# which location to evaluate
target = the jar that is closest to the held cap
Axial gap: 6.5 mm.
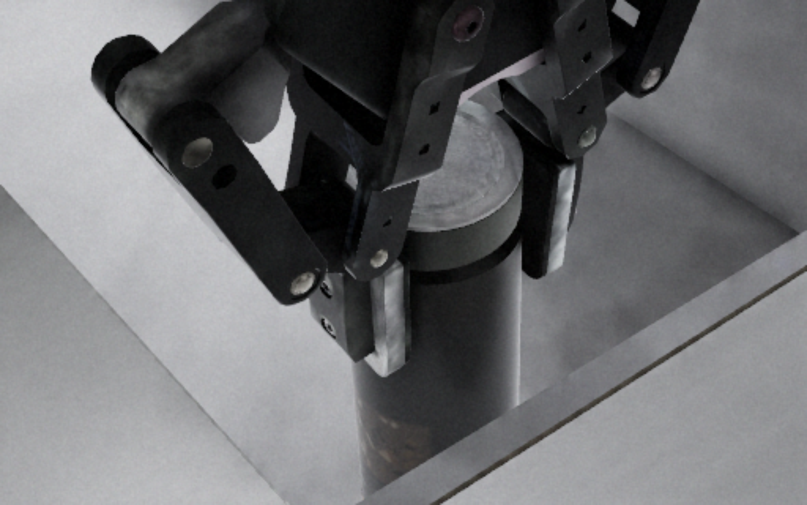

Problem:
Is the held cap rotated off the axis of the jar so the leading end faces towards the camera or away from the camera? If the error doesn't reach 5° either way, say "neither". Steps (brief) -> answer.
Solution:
If it were straight, the held cap would be seen about 51° from end-on
It's seen about 44° from end-on
Its top leans 51 - 44 = 7° towards the camera, so its leading end points away from the camera
Final answer: Away
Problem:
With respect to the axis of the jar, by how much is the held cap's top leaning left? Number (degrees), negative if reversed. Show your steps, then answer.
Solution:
Leading end at (427, 200)
10 mm back along its center line: (427, 167)
If it were straight, that would be at (426, 163)
The difference has a component of 0.9 px right
At about 4.75 px/mm, that's 0.9 / 4.75 = 0.2 mm
Its top leans asin(0.2 / 10) = 1° that way, so its leading end points left
Final answer: -1
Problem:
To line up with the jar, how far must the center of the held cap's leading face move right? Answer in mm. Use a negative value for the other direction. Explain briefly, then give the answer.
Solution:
Leading end at (427, 200), jar at (430, 223)
Gap along the axis ≈ 6.5 mm
Pushed straight on, it lands at (428, 223)
Its miss has a component of 1.7 px left
Scale that way ≈ 4.58 px/mm
Offset = 1.7 / 4.58 = 0.4 mm
Final answer: 0.4
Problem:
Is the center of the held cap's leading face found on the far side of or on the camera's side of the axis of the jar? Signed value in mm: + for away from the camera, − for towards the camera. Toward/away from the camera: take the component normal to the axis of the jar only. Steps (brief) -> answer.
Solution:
Leading end at (427, 200), jar at (430, 223)
Gap along the axis ≈ 6.5 mm
Pushed straight on, it lands at (428, 223)
Its miss has a component of 0.6 px towards the camera
Scale that way ≈ 2.93 px/mm
Offset = 0.6 / 2.93 = 0.2 mm
Final answer: -0.2
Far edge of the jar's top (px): (427, 166)
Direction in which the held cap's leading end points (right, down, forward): [0.02, 0.67, 0.74]
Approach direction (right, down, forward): [0.04, 0.76, 0.65]
